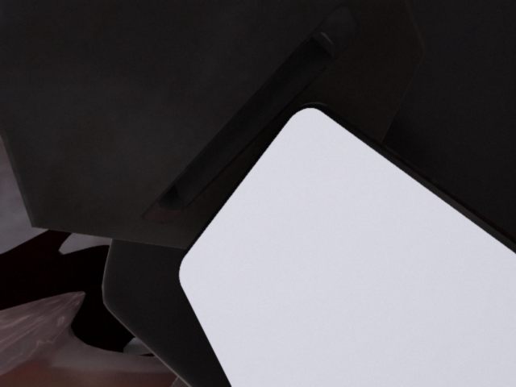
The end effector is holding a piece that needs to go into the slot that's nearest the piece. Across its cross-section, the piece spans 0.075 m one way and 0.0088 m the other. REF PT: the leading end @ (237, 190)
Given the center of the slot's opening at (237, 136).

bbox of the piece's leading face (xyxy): [174, 101, 307, 260]
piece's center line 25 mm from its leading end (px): (281, 244)
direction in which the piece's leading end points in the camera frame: [-0.53, -0.62, 0.58]
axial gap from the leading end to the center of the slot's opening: 12.1 mm
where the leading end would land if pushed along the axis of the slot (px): (225, 164)
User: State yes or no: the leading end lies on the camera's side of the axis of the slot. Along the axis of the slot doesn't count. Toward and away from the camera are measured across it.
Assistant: no
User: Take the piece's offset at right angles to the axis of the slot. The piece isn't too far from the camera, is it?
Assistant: Yes, it is.
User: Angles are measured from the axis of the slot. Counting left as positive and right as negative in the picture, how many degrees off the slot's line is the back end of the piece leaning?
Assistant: -11°
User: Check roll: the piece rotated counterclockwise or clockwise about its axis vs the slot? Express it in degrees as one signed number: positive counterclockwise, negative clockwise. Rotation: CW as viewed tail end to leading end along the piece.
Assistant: 0
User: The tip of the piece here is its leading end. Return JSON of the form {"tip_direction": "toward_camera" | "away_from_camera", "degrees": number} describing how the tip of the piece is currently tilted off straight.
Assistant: {"tip_direction": "away_from_camera", "degrees": 3}
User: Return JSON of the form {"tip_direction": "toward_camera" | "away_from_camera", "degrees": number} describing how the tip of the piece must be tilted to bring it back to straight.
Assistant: {"tip_direction": "toward_camera", "degrees": 3}
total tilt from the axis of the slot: 11 degrees
